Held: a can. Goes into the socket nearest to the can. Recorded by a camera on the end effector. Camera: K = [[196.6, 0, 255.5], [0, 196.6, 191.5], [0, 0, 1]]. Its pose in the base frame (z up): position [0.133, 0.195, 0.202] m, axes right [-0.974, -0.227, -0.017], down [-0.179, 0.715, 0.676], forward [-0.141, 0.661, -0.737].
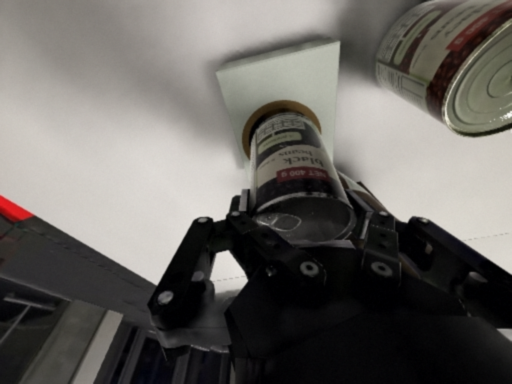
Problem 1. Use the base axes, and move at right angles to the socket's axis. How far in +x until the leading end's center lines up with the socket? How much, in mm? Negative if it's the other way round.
+1.2
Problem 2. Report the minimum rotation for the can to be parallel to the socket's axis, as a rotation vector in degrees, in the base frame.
[4, 2, 0]
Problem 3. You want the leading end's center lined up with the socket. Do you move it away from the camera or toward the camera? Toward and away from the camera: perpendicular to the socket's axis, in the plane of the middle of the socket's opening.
Away
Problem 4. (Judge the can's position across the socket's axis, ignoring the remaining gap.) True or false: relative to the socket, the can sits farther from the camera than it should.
False
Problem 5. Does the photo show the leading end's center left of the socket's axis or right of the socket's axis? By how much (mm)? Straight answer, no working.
Right, 3.4 mm
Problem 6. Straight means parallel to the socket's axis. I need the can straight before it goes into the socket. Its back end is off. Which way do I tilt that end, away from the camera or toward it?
Toward the camera.
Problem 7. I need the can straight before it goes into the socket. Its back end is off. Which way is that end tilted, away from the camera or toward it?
Away from the camera.
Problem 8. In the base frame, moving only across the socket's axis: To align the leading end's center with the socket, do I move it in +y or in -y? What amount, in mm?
+y, 5.0 mm
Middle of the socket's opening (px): (281, 141)
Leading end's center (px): (284, 144)
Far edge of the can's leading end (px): (288, 169)
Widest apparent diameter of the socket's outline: 66 px
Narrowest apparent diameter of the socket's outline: 59 px
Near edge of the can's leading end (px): (279, 113)
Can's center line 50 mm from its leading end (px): (290, 176)
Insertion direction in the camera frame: [0.02, -0.68, 0.74]
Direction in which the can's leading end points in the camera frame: [-0.01, -0.73, 0.68]
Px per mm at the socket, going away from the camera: 0.8
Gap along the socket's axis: 16.4 mm
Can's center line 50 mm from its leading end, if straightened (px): (289, 172)
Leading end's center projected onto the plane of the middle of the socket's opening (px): (283, 137)
